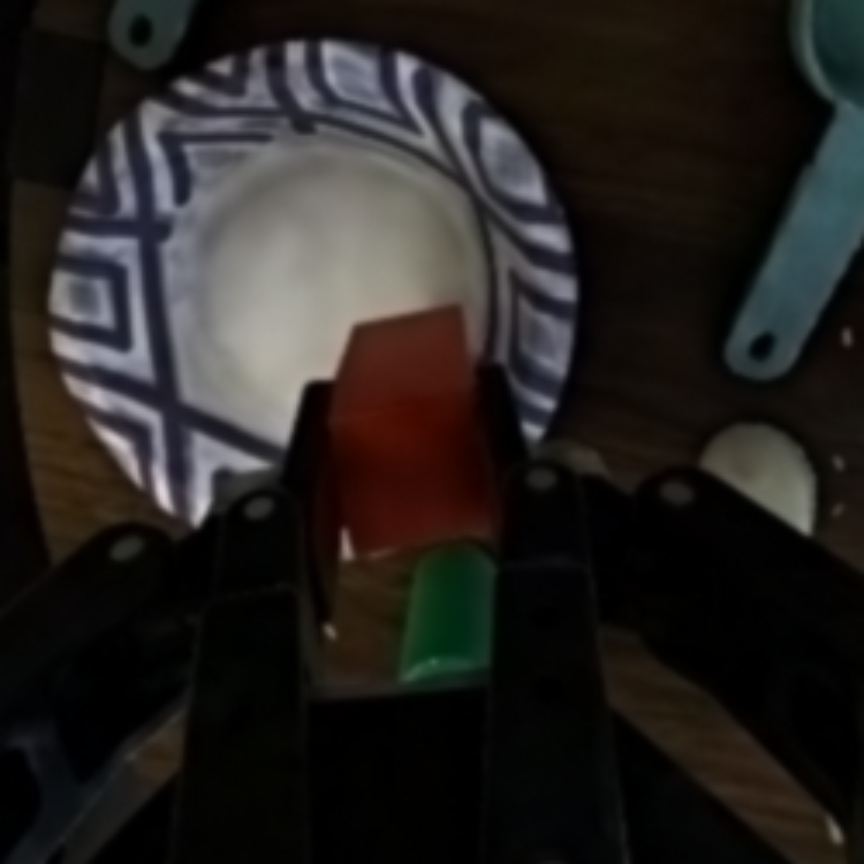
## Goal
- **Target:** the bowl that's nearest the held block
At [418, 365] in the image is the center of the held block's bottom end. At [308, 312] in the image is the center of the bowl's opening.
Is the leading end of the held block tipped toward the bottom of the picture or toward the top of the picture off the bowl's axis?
Up
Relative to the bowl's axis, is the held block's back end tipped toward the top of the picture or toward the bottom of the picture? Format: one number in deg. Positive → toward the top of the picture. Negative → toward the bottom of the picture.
-4.8
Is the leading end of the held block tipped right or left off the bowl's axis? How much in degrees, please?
Left, 3.2°
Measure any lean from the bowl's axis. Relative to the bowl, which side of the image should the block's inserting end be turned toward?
Right
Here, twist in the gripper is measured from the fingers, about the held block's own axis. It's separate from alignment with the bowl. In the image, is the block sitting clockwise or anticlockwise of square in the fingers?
anticlockwise
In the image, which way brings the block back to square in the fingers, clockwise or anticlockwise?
clockwise
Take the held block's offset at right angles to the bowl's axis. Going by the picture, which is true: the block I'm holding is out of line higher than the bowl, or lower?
lower
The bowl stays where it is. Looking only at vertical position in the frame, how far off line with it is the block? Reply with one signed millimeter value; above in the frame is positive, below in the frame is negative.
-11.1 mm
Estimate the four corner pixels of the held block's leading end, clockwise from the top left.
[351, 323], [461, 301], [483, 405], [376, 426]
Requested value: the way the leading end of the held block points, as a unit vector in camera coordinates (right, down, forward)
[0.01, -0.19, 0.98]
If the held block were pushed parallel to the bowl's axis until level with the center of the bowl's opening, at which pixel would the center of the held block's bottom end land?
[421, 352]
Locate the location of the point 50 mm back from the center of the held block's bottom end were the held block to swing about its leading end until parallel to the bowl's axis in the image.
[398, 433]
